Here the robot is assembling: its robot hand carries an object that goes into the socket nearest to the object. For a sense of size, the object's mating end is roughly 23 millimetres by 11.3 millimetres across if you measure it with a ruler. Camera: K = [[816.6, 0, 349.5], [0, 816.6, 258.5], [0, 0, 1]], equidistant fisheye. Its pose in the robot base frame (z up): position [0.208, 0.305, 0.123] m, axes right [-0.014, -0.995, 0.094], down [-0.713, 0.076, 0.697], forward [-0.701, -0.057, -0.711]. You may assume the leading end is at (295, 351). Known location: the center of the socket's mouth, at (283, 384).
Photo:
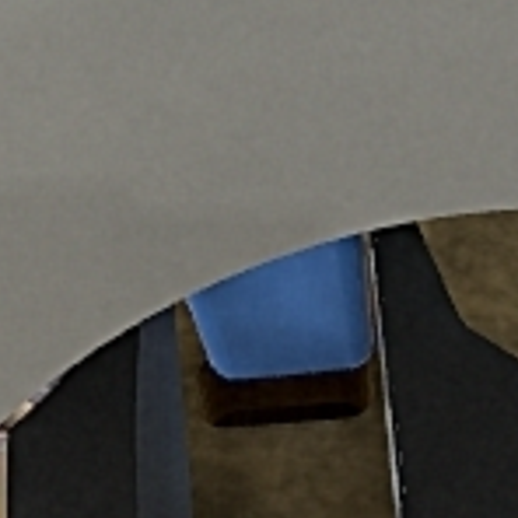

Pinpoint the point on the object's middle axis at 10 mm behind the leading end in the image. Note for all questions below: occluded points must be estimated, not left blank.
(285, 308)

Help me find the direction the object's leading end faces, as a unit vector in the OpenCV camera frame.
[0.08, 0.66, 0.75]

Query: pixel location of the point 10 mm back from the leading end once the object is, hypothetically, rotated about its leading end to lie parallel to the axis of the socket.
(290, 304)

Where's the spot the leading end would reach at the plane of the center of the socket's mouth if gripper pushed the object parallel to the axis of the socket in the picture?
(295, 358)

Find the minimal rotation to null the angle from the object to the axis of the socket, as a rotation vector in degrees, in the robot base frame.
[0, 3, -4]

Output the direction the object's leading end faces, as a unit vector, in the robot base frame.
[-1.00, -0.07, -0.06]

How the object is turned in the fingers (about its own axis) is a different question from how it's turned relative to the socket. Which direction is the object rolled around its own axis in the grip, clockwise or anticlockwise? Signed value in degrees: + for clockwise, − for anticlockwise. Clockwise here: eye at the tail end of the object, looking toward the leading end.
1

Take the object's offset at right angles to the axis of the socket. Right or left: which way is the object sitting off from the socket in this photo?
right

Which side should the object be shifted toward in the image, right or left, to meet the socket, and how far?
Left, 2.2 mm

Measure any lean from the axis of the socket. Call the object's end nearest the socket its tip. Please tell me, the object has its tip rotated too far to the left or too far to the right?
Too far to the right.

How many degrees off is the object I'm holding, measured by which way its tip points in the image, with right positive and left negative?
4°

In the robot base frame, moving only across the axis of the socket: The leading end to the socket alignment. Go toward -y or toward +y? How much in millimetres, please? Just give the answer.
+y, 2.0 mm

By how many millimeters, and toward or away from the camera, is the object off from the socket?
4.4 mm away from the camera.

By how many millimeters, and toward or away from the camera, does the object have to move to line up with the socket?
4.4 mm toward the camera.
